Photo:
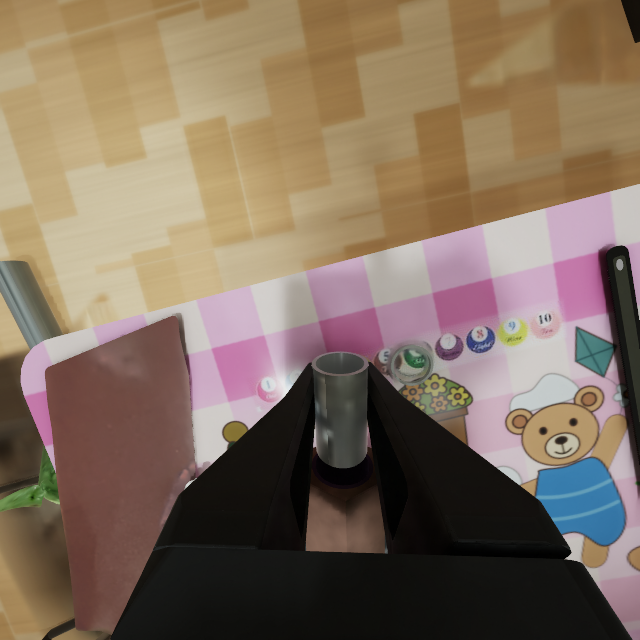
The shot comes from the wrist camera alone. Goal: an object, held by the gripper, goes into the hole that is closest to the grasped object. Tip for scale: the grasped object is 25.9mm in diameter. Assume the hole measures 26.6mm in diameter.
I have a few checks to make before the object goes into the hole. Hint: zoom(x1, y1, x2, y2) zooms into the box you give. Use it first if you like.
zoom(250, 330, 470, 550)
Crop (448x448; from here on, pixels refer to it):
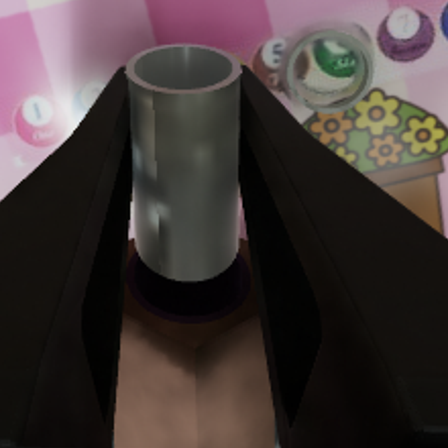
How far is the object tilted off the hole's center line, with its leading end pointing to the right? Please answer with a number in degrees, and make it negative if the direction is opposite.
0
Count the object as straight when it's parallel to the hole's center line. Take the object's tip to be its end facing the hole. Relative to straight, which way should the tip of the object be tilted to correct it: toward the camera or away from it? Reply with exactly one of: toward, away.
toward
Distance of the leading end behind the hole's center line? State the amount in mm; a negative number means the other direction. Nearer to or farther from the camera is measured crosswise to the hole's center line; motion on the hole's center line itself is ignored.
3
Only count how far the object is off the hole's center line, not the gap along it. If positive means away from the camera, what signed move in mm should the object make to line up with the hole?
-3 mm
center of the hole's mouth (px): (187, 272)
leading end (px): (186, 237)
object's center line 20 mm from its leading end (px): (185, 168)
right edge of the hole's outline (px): (242, 273)
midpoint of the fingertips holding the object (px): (182, 84)
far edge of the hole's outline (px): (187, 236)
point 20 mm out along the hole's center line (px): (186, 196)
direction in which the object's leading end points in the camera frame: [0.04, 0.97, 0.26]
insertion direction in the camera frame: [0.03, 0.99, 0.12]
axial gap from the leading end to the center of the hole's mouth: 7 mm
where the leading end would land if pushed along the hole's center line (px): (187, 262)
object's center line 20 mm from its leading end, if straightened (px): (184, 162)
